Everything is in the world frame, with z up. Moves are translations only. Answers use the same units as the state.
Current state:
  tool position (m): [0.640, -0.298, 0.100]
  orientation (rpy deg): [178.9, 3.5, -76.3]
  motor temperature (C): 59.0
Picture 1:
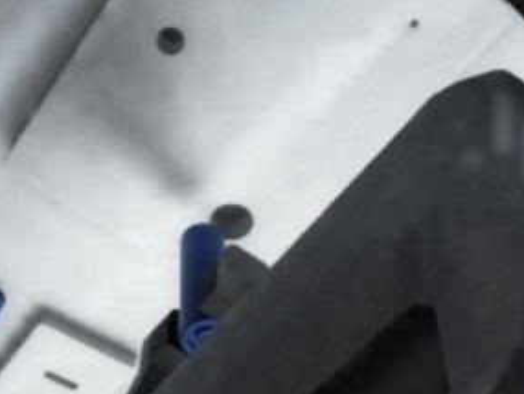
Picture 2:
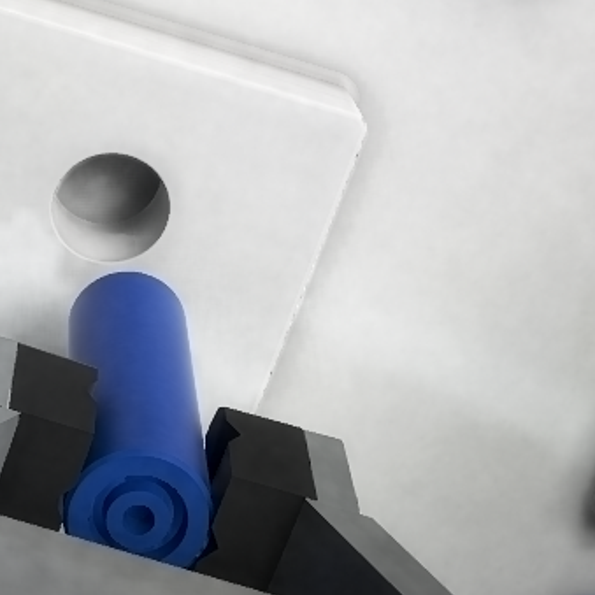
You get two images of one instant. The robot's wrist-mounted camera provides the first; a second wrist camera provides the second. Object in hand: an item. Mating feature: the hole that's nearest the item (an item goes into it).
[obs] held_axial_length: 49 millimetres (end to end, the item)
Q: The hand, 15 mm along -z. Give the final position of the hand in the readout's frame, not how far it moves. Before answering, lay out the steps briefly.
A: Now at [0.640, -0.298, 0.100]
Move by [0.000, 0.000, -0.015]
x: 0.640 + 0.000 = 0.640
y: -0.298 + 0.000 = -0.298
z: 0.100 - 0.015 = 0.085
=> [0.640, -0.298, 0.085]
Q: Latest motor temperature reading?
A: 59.0 C
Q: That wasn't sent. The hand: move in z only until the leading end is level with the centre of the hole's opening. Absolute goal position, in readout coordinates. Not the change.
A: [0.640, -0.298, 0.085]
